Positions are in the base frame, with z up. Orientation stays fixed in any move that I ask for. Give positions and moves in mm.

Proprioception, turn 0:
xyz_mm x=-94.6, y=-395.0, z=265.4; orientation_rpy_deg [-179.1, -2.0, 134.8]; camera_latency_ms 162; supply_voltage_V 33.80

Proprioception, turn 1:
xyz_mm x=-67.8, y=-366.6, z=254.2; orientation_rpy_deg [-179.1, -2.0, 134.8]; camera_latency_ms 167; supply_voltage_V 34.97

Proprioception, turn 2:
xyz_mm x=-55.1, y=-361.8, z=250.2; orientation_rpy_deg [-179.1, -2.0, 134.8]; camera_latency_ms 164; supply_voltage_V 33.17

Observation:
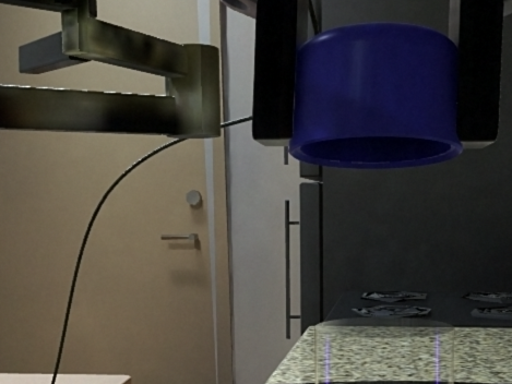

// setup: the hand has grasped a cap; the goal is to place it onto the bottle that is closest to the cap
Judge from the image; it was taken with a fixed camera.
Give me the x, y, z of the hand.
x=-55.1, y=-361.8, z=250.2
